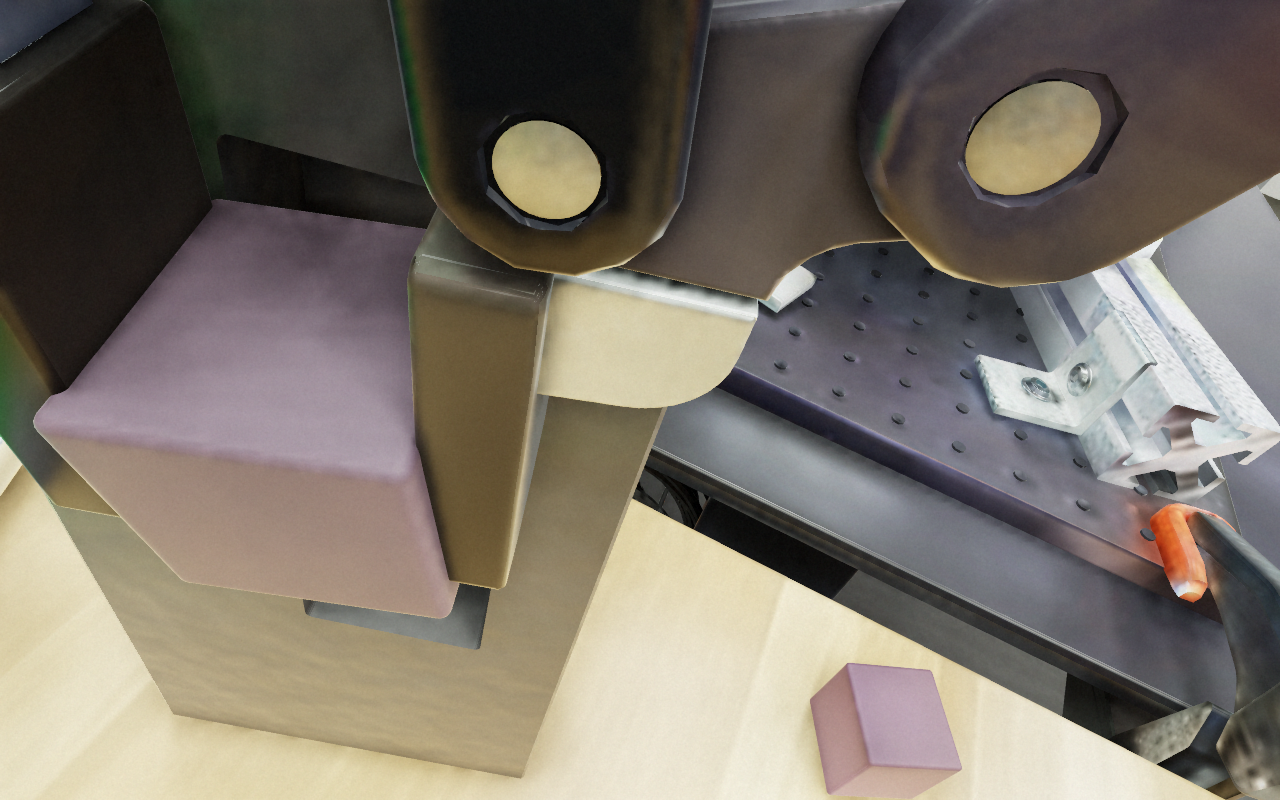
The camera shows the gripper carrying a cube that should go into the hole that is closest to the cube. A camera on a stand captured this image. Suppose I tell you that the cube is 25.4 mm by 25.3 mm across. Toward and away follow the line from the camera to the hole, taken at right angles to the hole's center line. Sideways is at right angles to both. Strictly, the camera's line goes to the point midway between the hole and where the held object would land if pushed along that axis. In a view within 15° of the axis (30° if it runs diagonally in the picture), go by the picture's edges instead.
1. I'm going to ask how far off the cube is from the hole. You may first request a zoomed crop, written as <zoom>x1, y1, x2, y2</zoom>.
<zoom>70, 0, 710, 640</zoom>
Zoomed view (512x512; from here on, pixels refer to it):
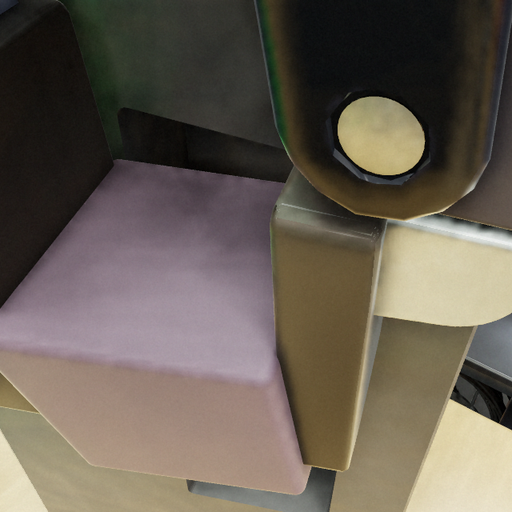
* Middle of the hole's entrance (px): (256, 247)
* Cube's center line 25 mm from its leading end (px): (163, 428)
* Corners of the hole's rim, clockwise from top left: (115, 104), (390, 177), (358, 349), (152, 301)
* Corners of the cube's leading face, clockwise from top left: (111, 153), (341, 187), (353, 328), (178, 302)
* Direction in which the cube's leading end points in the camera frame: [0.11, -0.77, 0.63]
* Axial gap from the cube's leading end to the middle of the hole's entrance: 1.8 mm
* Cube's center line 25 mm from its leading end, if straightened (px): (155, 412)
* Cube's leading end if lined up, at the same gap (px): (251, 255)
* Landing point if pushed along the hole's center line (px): (253, 244)
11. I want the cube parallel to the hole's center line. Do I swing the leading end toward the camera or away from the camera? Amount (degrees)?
Away, 6°
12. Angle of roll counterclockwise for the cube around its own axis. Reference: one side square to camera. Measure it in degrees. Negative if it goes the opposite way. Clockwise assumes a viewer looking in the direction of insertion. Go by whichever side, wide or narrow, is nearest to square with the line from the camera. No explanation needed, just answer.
27
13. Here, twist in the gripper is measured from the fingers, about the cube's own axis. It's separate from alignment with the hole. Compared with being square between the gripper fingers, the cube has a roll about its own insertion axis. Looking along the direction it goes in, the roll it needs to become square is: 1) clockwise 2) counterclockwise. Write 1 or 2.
1
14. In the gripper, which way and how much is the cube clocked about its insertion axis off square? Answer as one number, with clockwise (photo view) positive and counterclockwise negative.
-6°
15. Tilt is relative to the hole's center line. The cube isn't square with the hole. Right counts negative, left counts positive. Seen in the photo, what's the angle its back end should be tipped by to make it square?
3°
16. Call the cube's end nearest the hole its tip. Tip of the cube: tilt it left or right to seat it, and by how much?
Right by 3°
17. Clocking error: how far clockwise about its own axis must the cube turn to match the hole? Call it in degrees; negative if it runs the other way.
8
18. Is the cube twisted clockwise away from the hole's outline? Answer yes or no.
No
